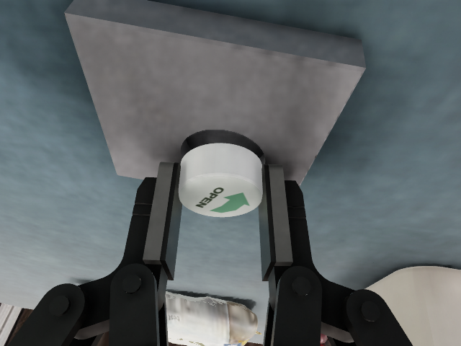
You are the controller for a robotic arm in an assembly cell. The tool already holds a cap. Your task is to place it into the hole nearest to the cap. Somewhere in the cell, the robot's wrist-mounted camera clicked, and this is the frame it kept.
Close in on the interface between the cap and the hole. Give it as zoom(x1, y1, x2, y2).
zoom(130, 90, 310, 270)
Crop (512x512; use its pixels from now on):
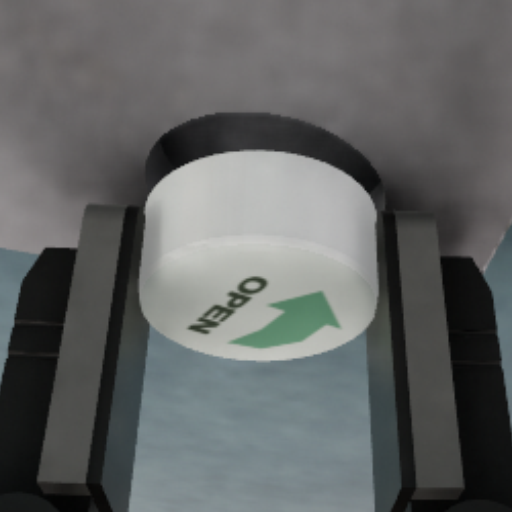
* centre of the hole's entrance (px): (264, 194)
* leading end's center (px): (260, 222)
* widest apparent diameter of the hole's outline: 243 px
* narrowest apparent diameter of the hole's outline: 145 px
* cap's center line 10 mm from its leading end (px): (259, 284)
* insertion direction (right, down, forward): [0.13, -0.82, 0.56]
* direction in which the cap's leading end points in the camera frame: [0.01, -0.83, 0.55]
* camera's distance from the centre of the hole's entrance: 12.5 cm
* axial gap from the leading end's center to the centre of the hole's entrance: 2.1 mm
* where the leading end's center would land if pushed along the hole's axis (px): (263, 210)
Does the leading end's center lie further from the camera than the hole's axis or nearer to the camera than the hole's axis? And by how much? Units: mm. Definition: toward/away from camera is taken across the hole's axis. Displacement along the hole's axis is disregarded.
further, 3.7 mm
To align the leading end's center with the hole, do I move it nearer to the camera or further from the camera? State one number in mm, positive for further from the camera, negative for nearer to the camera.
-3.7
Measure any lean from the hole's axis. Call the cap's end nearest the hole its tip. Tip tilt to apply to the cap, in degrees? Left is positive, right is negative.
-7°
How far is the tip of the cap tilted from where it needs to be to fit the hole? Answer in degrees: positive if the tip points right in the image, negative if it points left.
-7°
